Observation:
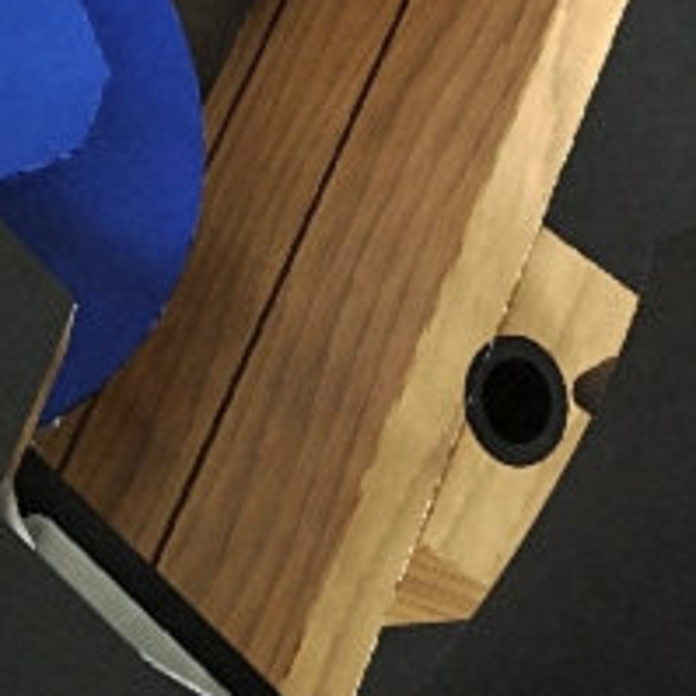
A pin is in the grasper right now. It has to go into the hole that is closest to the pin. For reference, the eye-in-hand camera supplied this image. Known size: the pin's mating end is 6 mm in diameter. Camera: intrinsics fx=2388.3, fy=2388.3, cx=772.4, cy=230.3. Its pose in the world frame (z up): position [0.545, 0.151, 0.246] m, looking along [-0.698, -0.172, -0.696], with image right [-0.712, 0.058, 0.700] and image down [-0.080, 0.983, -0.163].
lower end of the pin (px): [582, 390]
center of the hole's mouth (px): [517, 400]
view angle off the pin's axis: 44 degrees
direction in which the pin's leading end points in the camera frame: [-0.75, 0.01, 0.67]
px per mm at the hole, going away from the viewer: 9.5
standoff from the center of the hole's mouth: 3.4 mm
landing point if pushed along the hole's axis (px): [556, 395]
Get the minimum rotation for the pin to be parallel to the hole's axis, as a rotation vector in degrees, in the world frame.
[8, 4, 0]
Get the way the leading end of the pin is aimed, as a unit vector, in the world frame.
[0.06, -0.14, -0.99]
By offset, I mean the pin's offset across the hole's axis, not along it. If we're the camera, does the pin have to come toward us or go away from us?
toward us
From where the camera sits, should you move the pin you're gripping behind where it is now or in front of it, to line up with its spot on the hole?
In front
